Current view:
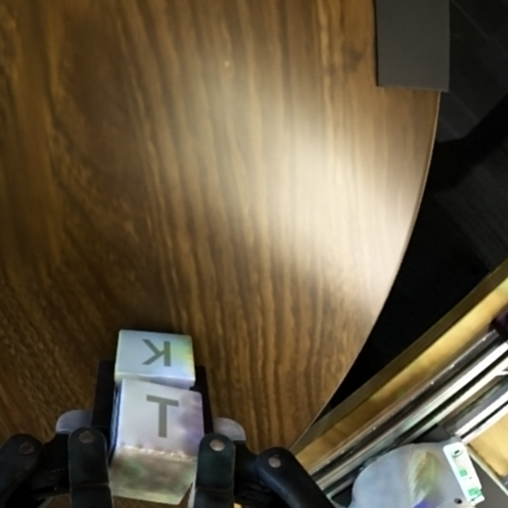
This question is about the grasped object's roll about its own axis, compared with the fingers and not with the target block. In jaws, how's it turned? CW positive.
+11.1°
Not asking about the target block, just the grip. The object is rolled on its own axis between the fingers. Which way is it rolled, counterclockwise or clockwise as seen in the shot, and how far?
Clockwise, 11.1°
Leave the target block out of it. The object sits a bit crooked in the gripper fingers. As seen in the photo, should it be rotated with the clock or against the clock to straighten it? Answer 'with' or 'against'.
against
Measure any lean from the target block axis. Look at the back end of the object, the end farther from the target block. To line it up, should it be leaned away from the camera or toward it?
Toward it
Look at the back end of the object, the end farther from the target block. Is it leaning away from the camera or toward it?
Away
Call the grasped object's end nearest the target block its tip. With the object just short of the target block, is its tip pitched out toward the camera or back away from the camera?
Out toward the camera
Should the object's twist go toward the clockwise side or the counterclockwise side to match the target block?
counterclockwise
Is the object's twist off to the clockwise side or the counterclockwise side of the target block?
clockwise
